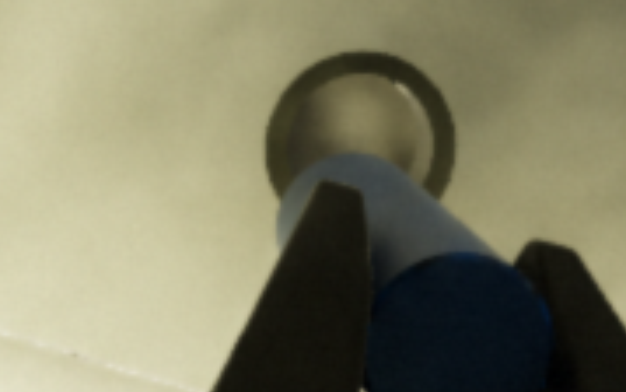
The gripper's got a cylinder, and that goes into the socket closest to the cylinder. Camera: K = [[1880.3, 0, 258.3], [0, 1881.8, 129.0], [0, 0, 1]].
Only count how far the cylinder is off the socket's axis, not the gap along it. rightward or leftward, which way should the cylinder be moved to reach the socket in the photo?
rightward

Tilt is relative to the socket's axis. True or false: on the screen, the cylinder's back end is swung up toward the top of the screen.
False

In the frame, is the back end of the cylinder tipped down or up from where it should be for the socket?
down

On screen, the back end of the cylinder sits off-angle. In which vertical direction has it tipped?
Down

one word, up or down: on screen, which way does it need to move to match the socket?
up
